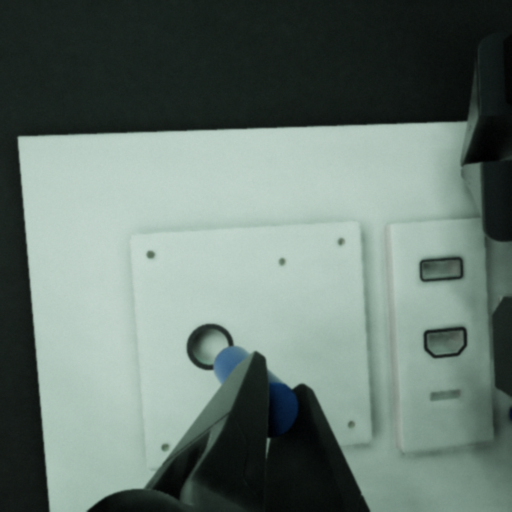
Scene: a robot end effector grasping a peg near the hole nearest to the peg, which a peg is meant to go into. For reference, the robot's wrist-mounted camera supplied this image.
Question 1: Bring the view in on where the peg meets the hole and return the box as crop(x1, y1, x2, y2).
crop(150, 270, 320, 440)
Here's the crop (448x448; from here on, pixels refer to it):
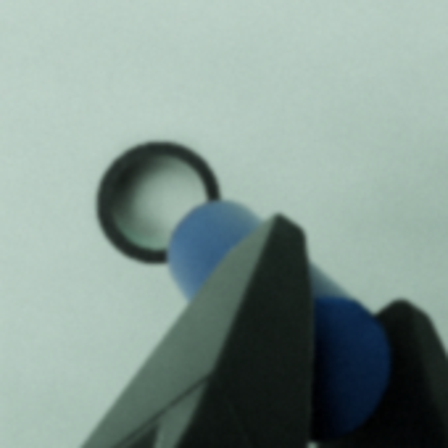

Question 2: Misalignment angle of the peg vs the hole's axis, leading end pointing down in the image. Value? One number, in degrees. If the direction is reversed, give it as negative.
1.1

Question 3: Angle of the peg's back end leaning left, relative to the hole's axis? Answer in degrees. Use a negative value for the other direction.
-9.9

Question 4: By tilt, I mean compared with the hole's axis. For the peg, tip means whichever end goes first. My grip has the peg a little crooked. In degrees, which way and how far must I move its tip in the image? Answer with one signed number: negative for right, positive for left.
-9.9°

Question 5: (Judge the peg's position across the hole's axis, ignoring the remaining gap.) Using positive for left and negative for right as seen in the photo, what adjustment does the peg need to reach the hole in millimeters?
+8 mm

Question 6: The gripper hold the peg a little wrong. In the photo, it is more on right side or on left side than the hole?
Right side

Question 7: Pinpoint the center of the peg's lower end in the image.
[218, 251]

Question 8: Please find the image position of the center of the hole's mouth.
[158, 202]

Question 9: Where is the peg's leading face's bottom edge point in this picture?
[218, 303]

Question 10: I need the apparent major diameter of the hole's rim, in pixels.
98 px

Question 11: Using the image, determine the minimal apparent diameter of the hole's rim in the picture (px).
94 px

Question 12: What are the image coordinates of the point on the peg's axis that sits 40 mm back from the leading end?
[299, 342]

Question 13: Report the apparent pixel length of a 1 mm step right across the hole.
5.6

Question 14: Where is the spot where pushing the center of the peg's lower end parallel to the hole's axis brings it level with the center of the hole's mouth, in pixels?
[206, 199]

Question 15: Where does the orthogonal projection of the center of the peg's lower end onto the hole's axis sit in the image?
[161, 256]

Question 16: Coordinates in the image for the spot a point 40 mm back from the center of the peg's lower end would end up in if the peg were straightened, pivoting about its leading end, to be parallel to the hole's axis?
[240, 353]

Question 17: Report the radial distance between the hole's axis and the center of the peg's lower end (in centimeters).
0.9 cm

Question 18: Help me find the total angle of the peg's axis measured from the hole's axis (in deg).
10.0 degrees
